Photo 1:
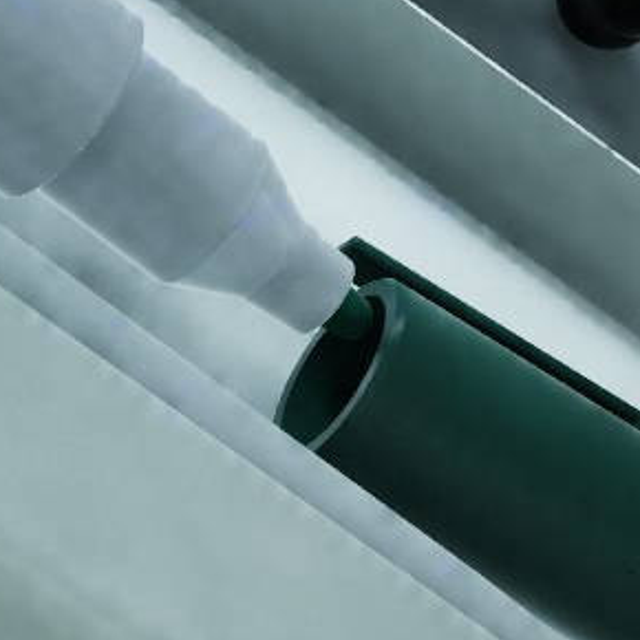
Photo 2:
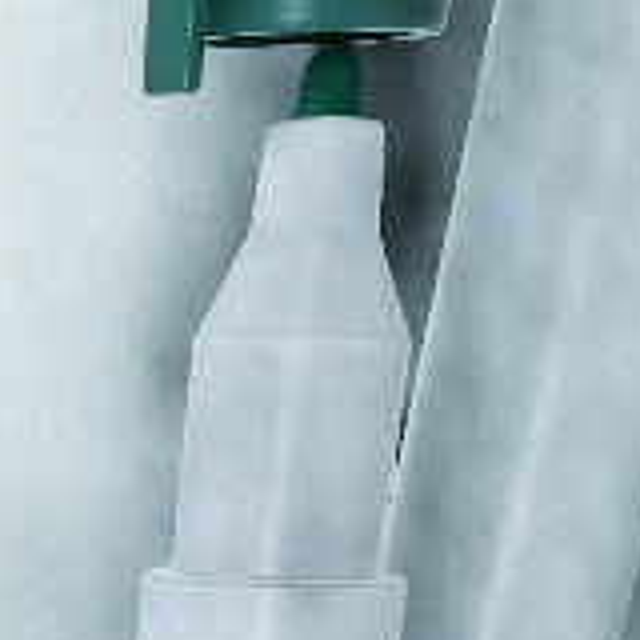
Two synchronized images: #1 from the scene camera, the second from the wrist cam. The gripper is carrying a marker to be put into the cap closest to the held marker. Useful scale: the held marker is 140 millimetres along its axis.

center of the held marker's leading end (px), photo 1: x=365, y=328
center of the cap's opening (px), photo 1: x=332, y=372
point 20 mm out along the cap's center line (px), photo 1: x=126, y=246
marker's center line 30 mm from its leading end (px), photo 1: x=72, y=107
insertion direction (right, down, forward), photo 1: [0.80, 0.48, 0.37]
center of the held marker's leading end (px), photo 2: x=335, y=47
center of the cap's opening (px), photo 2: x=301, y=38
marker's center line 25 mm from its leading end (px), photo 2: x=283, y=493
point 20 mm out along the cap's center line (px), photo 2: x=268, y=389
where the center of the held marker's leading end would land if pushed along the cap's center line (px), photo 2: x=336, y=32
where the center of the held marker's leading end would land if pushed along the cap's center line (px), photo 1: x=373, y=333
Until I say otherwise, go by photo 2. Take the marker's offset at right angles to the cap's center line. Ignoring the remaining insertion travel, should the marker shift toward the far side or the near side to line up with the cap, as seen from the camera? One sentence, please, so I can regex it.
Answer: It should shift toward the far side.
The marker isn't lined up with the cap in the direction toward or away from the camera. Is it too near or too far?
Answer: Too near
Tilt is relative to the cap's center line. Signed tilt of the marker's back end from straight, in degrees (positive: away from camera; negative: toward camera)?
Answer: -5°
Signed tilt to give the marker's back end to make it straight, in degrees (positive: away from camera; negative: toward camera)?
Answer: +5°
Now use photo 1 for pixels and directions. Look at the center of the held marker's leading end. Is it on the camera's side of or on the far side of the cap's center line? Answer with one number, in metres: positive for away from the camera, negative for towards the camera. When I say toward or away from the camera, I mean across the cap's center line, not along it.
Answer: -0.0032
